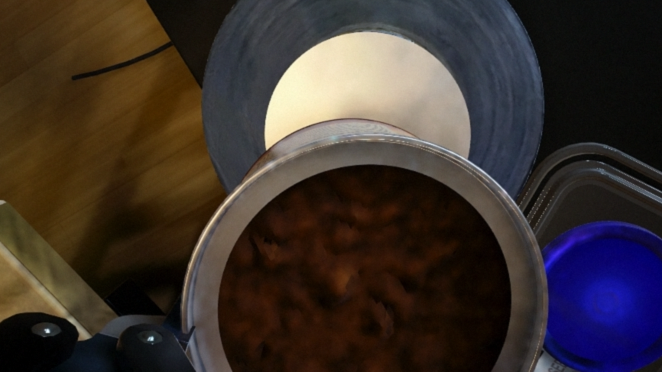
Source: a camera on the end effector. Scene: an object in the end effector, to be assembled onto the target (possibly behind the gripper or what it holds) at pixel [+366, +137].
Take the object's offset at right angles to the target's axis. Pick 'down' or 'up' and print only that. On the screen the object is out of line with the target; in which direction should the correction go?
up
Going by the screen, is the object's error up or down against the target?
The error is down on the screen.
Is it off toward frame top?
No
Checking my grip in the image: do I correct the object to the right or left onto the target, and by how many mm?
Right, 5.0 mm
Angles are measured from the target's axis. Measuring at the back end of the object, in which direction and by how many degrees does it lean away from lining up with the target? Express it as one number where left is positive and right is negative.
-8.4°
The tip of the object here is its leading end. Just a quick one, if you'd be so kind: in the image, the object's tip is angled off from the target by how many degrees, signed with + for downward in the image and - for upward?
+2.6°
